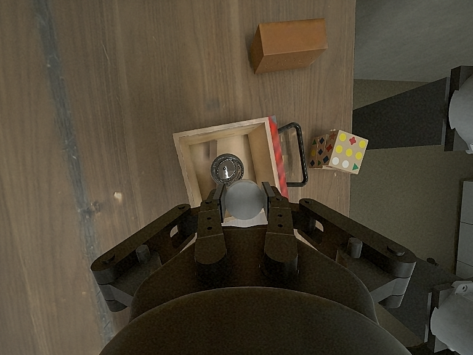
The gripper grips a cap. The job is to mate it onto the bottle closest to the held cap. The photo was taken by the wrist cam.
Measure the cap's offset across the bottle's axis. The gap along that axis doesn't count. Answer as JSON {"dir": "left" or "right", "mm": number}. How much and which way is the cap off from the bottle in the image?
{"dir": "right", "mm": 10.2}
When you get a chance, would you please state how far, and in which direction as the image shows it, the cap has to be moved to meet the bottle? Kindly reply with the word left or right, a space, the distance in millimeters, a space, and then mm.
left 10.2 mm
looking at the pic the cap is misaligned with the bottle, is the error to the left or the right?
to the right
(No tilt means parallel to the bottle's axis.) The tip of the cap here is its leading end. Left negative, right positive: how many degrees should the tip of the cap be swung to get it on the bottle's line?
-12°
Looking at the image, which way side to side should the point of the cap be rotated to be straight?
Left
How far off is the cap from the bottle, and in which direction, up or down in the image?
23.2 mm down
